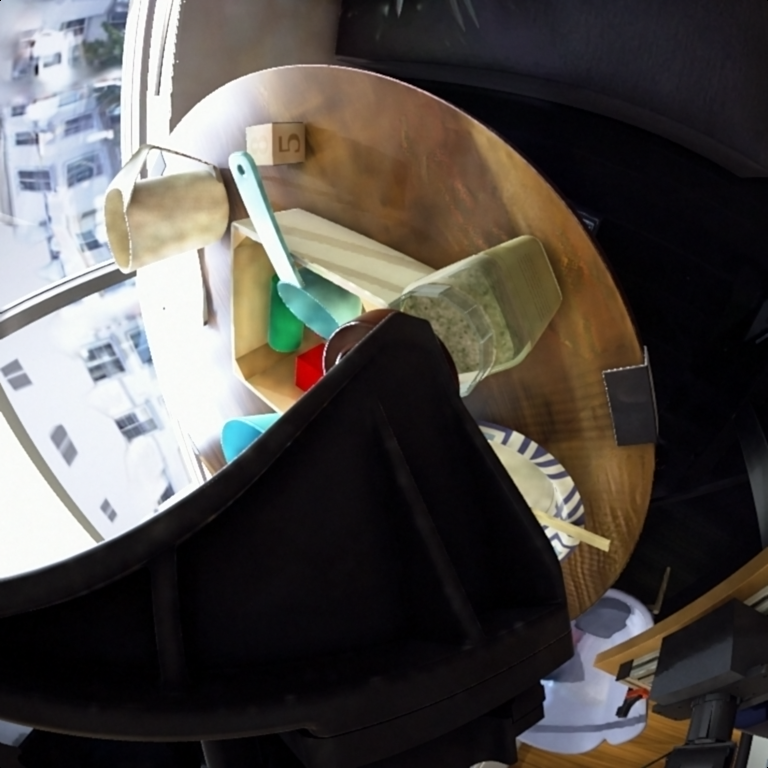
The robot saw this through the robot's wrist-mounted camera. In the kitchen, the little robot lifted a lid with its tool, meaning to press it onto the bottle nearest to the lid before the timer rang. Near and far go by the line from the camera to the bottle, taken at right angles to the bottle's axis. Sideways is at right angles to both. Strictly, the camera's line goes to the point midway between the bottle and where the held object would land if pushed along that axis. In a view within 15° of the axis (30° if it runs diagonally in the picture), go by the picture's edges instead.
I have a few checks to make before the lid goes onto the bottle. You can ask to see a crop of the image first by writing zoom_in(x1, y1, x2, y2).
zoom_in(320, 260, 560, 500)
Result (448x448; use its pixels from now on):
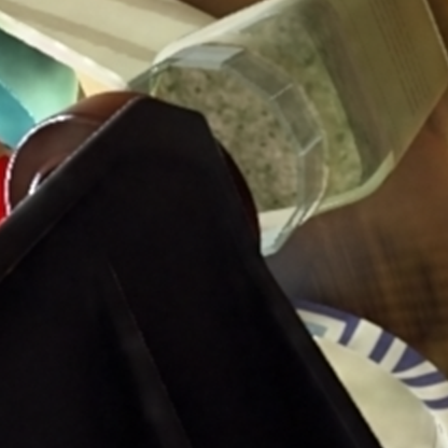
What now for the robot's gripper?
Move the lid 10 mm closer to the camera. Then guide it straight on.
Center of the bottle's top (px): [201, 165]
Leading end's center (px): [144, 213]
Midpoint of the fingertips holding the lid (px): [87, 187]
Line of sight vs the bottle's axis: 38°
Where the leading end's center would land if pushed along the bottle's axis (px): [168, 194]
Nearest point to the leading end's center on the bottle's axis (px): [178, 184]
